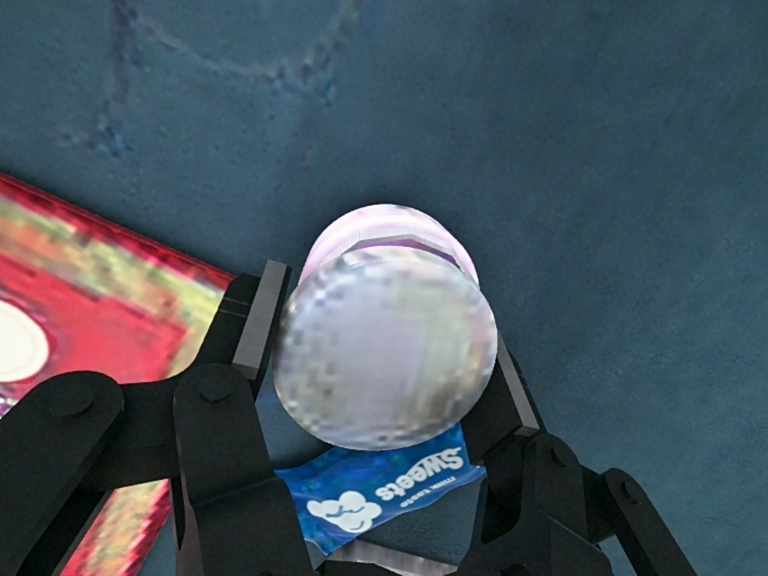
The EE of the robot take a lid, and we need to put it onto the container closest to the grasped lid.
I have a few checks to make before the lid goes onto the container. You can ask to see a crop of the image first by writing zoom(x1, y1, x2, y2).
zoom(170, 110, 580, 520)
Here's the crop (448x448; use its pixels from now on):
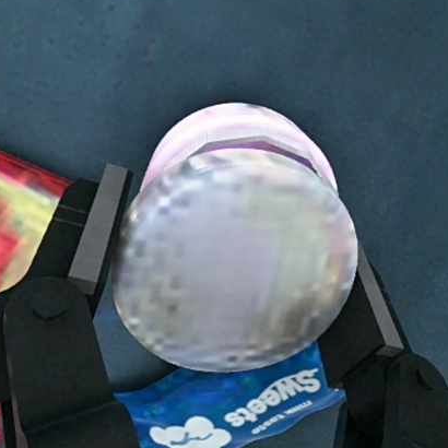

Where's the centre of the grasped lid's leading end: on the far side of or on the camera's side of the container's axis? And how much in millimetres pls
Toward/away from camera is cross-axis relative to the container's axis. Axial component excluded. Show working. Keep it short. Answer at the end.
Leading end at [233, 258], container at [245, 229]
Gap along the axis ≈ 9.4 mm
Pushed straight on, it lands at [230, 240]
Its miss has a component of 7.4 px away from the camera
Scale that way ≈ 3.08 px/mm
Offset = 7.4 / 3.08 = 2.4 mm
Final answer: Far side, 2.4 mm

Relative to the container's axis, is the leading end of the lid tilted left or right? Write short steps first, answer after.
Leading end at [233, 258]
10 mm back along its center line: [240, 282]
If it were straight, that would be at [237, 282]
The difference has a component of 3.0 px right
At about 4.23 px/mm, that's 3.0 / 4.23 = 0.7 mm
Its tail end leans asin(0.7 / 10) = 4° that way, so its leading end points left
Final answer: Left

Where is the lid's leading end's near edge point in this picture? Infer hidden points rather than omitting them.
[211, 149]

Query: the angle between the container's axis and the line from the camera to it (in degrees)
31°

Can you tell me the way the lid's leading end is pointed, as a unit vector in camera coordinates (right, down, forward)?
[-0.15, -0.40, 0.90]
